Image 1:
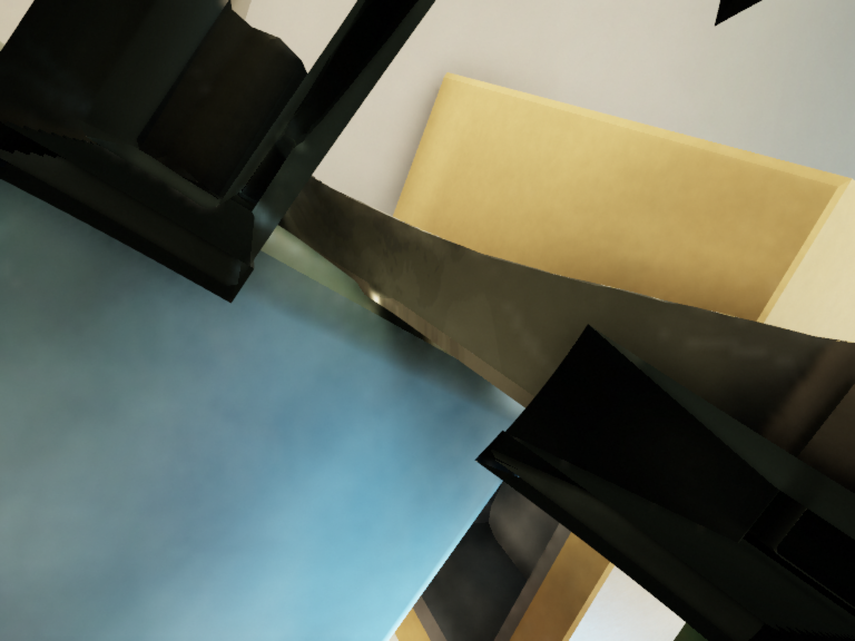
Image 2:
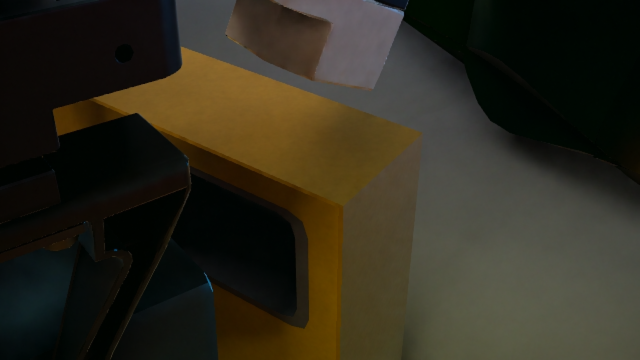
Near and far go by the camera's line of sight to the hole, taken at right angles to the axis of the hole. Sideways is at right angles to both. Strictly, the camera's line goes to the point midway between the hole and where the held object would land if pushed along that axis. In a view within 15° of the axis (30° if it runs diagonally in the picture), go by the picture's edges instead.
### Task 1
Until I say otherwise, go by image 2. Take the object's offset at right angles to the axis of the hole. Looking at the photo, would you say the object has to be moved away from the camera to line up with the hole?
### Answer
Yes
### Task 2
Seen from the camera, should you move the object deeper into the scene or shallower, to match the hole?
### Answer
Deeper
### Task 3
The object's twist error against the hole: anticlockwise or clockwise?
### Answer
The twist error is anticlockwise.
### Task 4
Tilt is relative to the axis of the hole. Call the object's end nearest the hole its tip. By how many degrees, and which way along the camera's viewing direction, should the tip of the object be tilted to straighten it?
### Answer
9.2° away from the camera
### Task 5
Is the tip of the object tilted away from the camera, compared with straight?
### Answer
No
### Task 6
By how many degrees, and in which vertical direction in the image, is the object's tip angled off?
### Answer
16.0° down
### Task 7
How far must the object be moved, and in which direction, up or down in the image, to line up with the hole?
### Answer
1.1 mm up
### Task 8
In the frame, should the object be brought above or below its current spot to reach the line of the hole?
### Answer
Above
